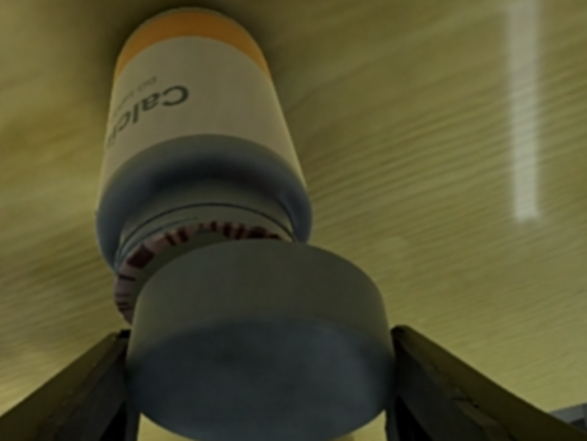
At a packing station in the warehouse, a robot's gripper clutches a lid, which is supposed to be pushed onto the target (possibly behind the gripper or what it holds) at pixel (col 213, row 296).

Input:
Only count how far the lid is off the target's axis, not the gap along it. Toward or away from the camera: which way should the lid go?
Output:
Toward the camera

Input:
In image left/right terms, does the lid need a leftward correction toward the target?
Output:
Yes

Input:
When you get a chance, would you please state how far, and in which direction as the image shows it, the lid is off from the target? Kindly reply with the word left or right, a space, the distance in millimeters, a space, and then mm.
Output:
right 8.7 mm

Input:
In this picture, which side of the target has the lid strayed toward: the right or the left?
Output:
It has strayed toward the right.

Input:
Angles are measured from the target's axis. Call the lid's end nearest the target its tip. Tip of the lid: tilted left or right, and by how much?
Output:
Right by 7°

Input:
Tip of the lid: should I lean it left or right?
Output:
Left.

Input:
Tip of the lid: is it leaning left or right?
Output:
Right.
